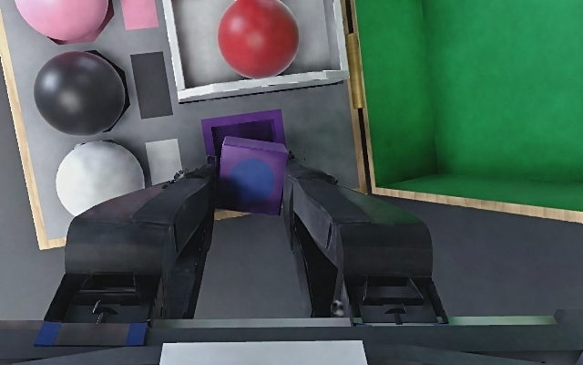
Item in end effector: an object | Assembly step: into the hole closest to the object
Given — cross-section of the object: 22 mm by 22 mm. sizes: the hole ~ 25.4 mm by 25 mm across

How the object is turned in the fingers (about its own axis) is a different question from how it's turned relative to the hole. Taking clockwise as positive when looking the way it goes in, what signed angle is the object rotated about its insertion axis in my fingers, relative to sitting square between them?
7°
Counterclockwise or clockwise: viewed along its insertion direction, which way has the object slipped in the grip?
It has slipped clockwise in the grip.
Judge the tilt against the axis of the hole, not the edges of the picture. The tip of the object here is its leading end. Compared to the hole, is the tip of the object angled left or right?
Right.
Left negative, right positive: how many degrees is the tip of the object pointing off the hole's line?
7°
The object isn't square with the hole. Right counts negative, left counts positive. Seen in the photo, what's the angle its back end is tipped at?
7°
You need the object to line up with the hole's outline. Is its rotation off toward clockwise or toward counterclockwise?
It's off toward clockwise.
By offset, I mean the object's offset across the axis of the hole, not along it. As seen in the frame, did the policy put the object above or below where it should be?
Below
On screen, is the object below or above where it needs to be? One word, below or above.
below
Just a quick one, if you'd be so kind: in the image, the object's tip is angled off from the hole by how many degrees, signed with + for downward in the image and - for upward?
-6°
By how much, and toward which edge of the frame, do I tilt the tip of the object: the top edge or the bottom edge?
6° toward the bottom edge
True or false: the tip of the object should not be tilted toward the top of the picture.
True
